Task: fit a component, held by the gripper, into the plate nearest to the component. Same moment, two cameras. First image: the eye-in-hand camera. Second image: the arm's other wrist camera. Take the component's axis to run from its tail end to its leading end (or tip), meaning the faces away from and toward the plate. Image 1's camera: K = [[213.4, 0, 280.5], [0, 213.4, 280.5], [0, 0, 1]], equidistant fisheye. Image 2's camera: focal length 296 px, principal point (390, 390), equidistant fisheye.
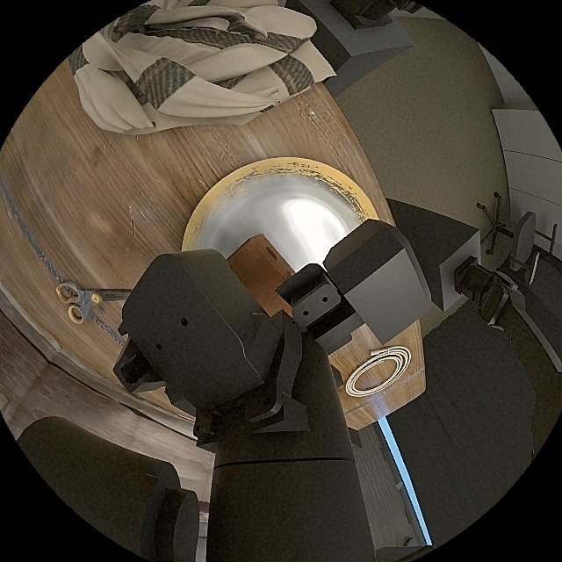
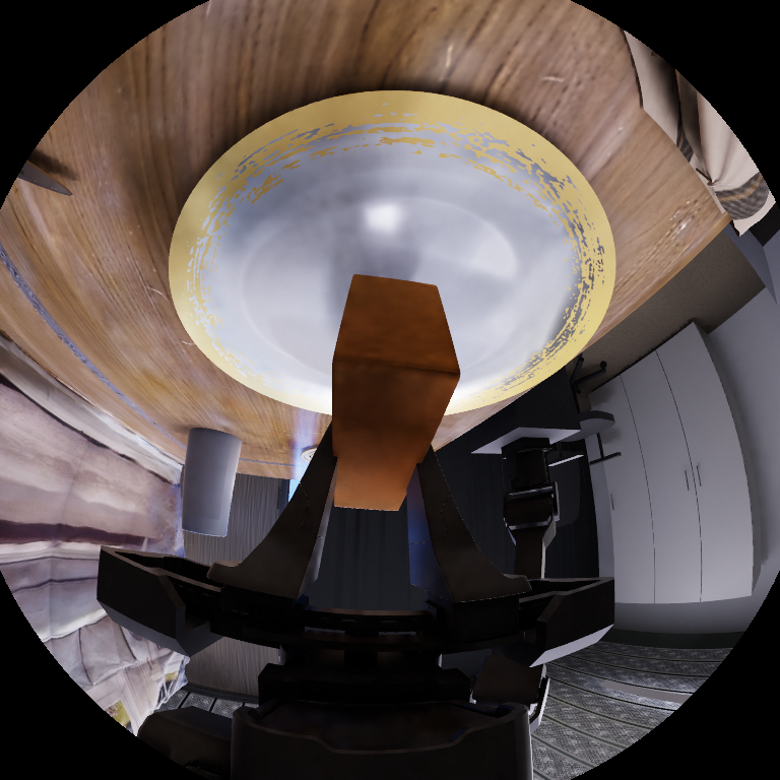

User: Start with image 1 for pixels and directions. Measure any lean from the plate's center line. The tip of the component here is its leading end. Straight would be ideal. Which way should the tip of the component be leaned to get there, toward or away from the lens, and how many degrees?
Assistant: Toward the lens, 15°
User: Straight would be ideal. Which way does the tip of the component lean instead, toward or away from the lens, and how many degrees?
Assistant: Away from the lens, 15°
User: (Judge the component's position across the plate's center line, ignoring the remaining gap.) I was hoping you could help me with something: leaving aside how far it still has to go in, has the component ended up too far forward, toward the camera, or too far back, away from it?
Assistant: forward
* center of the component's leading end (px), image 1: (280, 278)
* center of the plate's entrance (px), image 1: (289, 269)
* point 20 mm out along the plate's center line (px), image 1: (292, 277)
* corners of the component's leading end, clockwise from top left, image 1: (239, 253), (262, 232), (321, 302), (297, 319)
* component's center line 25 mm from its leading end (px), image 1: (278, 285)
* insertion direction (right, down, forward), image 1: [-0.14, -0.47, 0.87]
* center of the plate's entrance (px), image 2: (393, 340)
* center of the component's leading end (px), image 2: (380, 369)
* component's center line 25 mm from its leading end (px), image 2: (378, 407)
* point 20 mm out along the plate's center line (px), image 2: (394, 370)
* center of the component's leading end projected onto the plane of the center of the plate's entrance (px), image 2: (380, 327)
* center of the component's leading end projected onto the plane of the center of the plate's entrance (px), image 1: (277, 268)
